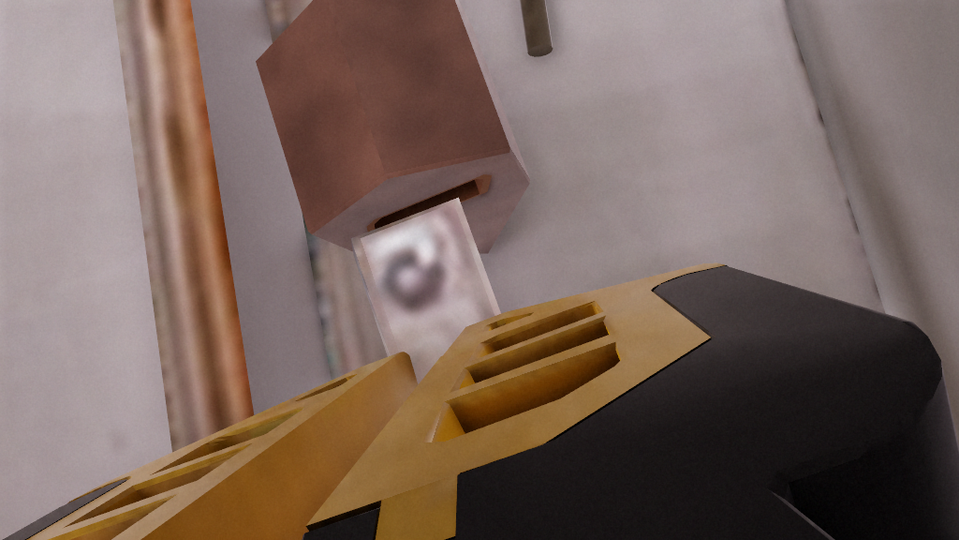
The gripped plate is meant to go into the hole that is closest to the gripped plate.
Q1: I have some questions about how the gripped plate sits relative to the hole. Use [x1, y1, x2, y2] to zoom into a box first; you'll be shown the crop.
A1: [180, 80, 560, 460]
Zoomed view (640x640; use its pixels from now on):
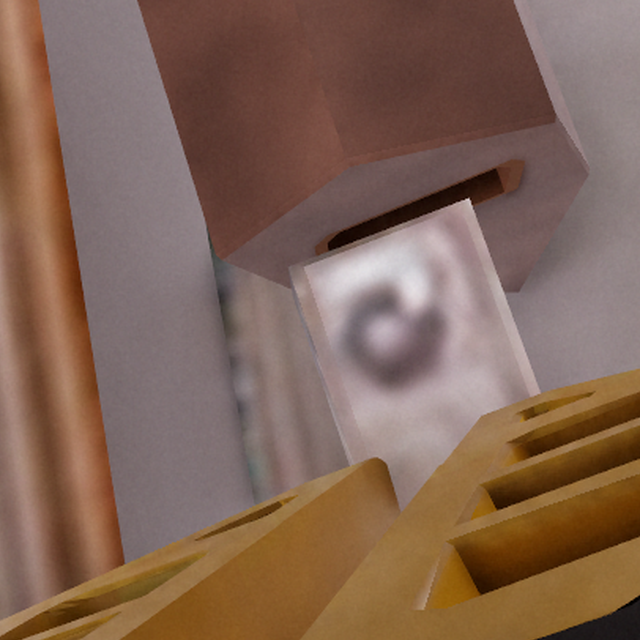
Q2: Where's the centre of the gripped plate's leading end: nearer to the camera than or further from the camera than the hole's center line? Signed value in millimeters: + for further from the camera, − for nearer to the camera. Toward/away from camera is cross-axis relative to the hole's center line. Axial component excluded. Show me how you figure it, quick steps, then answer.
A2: Leading end at (372, 237), hole at (415, 215)
Gap along the axis ≈ 3.9 mm
Pushed straight in, it lands at (357, 191)
Its miss has a component of 41.1 px nearer to the camera
Scale that way ≈ 3.84 px/mm
Offset = 41.1 / 3.84 = 10.7 mm
=> -10.7
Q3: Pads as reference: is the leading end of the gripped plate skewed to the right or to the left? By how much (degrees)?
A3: 0 degrees
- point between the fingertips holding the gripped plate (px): (462, 501)
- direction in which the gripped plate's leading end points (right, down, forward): [-0.34, -0.93, 0.16]
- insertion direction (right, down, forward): [-0.33, -0.92, 0.20]
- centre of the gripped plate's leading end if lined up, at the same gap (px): (429, 257)
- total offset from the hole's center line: 11.4 mm
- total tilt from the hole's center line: 2 degrees
